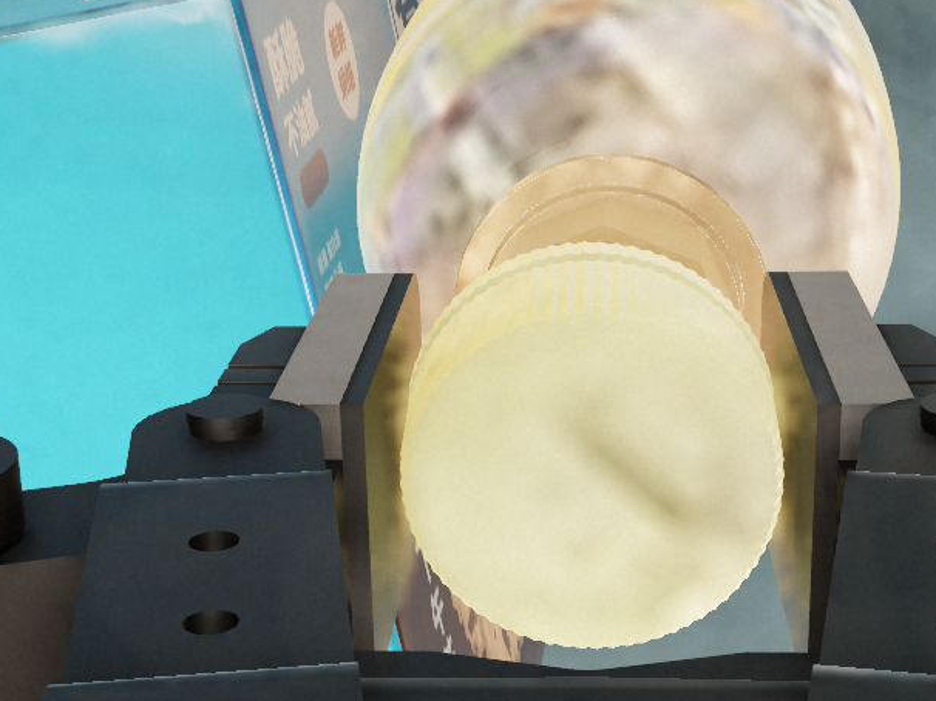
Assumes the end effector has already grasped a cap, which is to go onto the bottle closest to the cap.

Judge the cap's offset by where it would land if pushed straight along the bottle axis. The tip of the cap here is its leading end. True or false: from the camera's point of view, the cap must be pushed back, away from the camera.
True
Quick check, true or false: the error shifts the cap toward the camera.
True
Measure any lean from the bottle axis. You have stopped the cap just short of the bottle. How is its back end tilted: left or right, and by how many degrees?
Right, 4°
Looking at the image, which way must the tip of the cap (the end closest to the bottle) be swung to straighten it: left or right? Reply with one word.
right
